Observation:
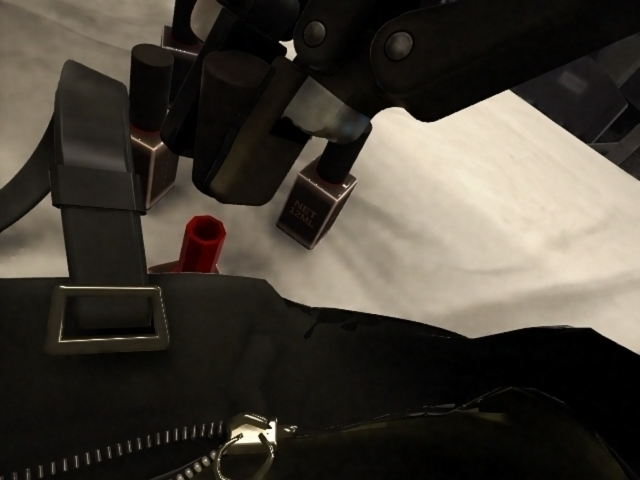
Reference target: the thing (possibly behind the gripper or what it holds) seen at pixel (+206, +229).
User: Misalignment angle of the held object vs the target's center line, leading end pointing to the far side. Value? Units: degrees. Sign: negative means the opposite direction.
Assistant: -3

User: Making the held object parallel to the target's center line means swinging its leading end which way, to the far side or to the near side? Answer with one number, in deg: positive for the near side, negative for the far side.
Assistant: -3

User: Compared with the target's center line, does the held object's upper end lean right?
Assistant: No

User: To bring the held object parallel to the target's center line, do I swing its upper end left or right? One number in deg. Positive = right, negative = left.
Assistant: 4
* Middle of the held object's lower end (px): [222, 180]
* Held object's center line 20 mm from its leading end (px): [231, 121]
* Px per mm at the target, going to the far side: 2.3
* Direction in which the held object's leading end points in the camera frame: [-0.28, 0.67, 0.69]
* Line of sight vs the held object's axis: 50 degrees
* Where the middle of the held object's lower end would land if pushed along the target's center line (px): [208, 230]
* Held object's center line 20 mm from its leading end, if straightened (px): [237, 124]
